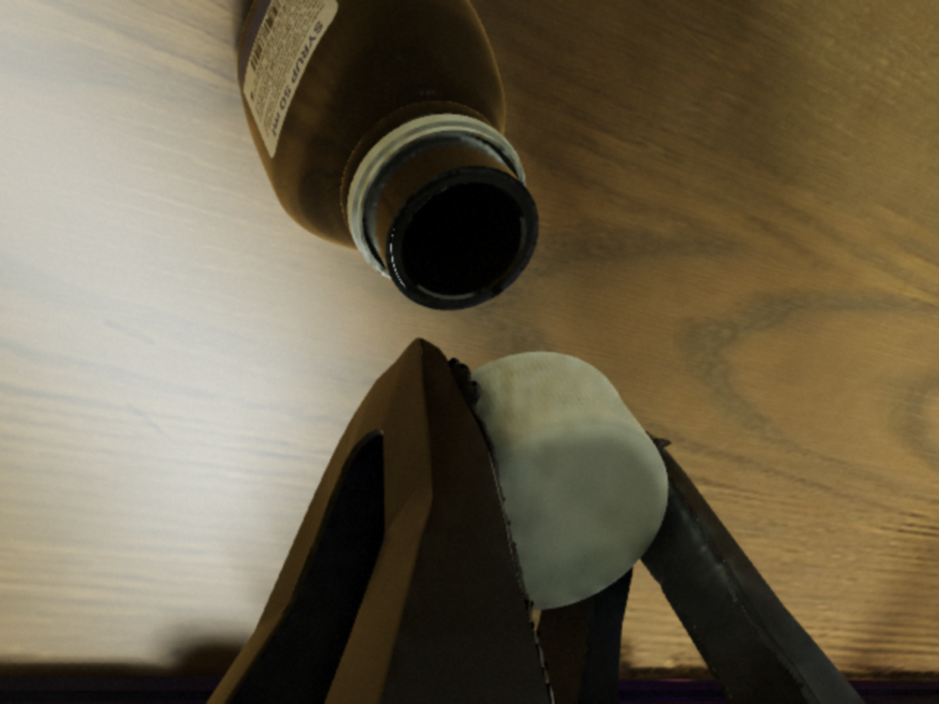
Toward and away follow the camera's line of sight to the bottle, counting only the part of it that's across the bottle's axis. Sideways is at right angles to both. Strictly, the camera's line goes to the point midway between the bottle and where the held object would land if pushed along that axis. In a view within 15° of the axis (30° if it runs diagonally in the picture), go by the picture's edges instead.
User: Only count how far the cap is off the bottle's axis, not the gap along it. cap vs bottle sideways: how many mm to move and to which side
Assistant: 8.4 mm, right
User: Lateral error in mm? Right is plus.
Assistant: -8.4 mm
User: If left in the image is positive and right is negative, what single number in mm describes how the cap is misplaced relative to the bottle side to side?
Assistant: +8.4 mm
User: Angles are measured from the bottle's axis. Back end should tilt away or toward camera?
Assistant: away
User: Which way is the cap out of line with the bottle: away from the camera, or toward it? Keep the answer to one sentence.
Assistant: It is out of line away from the camera.
